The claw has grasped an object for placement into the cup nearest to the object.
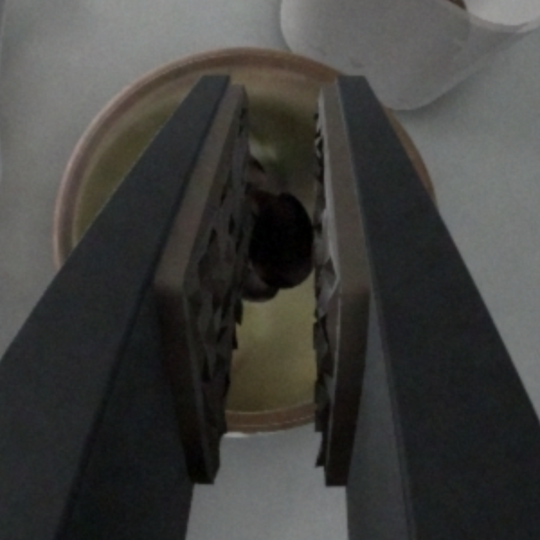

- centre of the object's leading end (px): (283, 240)
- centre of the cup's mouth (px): (254, 229)
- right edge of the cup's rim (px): (430, 233)
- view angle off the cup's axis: 10.5°
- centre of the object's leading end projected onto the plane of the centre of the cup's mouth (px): (280, 243)
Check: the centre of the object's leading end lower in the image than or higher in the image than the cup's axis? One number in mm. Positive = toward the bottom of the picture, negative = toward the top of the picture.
2
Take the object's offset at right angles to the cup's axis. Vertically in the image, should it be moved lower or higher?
Higher
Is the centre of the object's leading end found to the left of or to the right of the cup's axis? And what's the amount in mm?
4 mm right
